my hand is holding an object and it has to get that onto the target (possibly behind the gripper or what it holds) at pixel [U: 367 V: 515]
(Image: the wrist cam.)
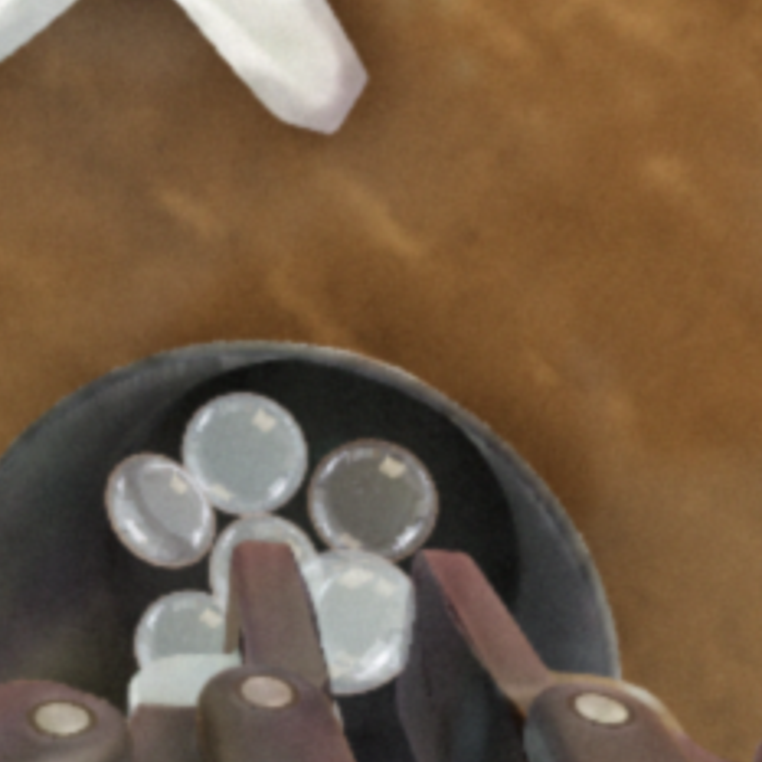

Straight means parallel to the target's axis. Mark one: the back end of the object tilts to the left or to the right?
right

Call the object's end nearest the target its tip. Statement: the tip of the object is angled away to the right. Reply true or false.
false
